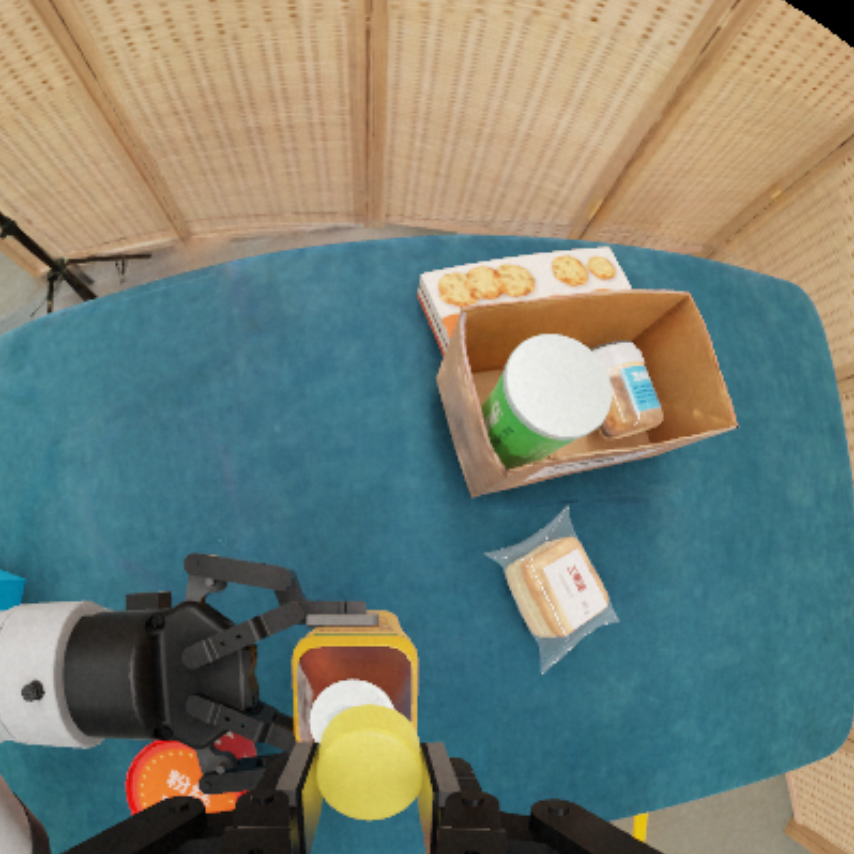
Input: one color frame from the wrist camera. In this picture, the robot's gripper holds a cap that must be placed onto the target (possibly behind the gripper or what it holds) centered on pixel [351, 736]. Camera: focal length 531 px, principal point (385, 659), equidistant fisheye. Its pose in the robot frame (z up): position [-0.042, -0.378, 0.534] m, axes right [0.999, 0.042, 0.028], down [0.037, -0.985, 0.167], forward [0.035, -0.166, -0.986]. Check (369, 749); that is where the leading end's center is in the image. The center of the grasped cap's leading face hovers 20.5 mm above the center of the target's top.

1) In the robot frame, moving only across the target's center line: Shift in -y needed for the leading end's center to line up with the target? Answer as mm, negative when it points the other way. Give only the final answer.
3
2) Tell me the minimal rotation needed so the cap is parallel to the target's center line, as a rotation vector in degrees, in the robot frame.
[-9, 0, 0]
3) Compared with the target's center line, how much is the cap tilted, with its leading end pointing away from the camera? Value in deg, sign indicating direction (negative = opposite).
-9
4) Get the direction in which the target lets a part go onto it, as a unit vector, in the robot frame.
[0.00, 0.00, -1.00]
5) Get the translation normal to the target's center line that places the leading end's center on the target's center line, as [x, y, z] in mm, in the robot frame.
[-6.2, -2.5, 0.0]
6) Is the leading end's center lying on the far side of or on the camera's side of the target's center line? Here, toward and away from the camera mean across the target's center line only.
camera's side
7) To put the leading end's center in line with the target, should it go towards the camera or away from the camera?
away
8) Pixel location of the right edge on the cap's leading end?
(419, 751)
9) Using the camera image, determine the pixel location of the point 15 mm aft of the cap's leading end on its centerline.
(369, 774)
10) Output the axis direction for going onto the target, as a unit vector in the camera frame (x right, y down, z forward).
[-0.03, -0.17, 0.99]
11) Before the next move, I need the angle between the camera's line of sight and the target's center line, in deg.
18°
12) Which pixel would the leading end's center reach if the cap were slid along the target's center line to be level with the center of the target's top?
(369, 730)
